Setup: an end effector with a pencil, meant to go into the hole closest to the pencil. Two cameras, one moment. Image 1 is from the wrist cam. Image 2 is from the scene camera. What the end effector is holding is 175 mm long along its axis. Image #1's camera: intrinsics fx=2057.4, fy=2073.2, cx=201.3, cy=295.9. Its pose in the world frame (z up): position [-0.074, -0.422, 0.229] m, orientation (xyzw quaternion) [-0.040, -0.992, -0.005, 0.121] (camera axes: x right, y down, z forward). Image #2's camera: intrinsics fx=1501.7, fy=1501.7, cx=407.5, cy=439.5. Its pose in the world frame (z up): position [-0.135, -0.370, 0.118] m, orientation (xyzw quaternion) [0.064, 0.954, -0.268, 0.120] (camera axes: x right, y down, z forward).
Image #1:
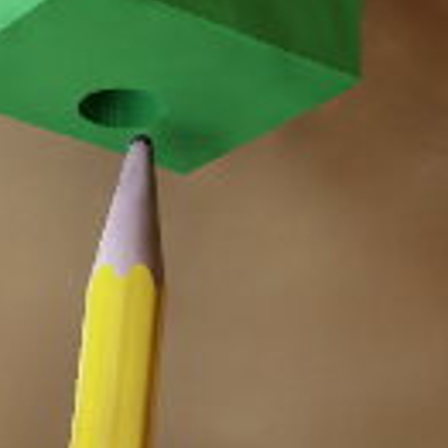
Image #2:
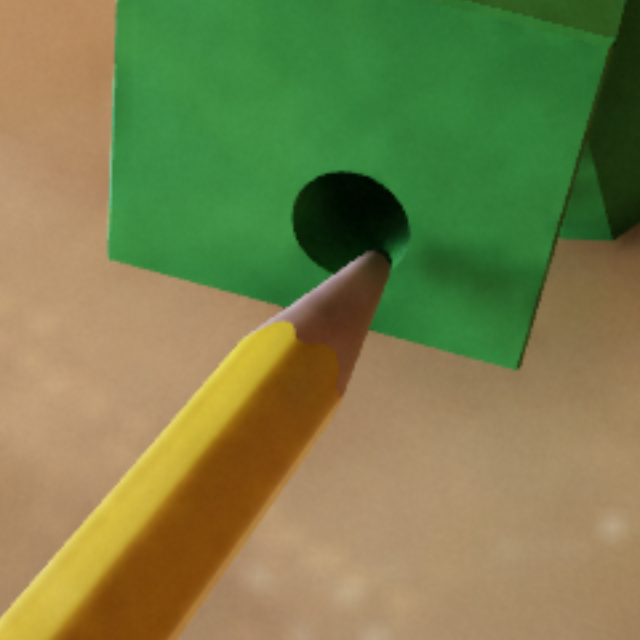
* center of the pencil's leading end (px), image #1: (142, 136)
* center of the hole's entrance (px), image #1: (122, 108)
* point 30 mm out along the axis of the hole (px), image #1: (109, 420)
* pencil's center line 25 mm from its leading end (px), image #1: (115, 373)
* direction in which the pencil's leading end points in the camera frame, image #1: [0.08, -0.86, 0.50]
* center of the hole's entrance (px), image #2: (350, 226)
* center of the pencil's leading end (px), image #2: (382, 258)
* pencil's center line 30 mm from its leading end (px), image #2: (183, 514)
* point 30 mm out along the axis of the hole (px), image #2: (216, 535)
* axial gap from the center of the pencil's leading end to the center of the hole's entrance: 1.7 mm
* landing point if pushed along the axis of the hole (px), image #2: (388, 243)
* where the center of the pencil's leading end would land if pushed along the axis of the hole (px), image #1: (143, 119)

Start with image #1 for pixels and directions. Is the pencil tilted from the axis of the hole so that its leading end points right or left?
right

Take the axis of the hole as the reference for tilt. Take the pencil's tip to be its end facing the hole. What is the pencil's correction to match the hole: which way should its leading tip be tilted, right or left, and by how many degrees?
Left, 3.7 degrees

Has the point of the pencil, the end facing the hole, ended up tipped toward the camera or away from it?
Away from it

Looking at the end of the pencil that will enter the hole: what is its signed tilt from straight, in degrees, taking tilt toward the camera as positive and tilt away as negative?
-9.2°

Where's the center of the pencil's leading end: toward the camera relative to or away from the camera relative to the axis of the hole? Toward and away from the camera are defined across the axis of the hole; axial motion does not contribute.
away

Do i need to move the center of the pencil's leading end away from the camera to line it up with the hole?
no

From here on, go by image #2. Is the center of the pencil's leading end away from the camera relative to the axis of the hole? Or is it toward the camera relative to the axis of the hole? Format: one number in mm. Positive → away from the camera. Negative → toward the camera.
0.0

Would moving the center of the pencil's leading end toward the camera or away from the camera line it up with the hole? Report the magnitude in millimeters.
0.0 mm
